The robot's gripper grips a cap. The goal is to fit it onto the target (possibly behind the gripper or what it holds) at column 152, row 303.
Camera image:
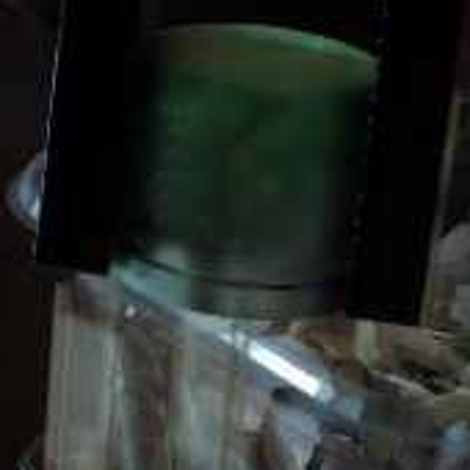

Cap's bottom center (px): [237, 276]
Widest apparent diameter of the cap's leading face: 251 px
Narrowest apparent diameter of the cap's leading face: 84 px
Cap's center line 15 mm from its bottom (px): [253, 131]
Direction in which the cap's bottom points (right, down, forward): [-0.08, 0.94, 0.32]
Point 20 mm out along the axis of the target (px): [167, 111]
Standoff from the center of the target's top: 3.0 mm
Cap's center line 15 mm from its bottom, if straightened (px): [249, 131]
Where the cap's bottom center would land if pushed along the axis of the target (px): [234, 304]
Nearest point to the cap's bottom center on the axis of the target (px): [154, 275]

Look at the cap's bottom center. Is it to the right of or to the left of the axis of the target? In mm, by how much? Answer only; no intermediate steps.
8.1 mm right

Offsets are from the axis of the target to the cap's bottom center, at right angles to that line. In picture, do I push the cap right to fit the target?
No

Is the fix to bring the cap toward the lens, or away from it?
Toward the lens, 1.6 mm.
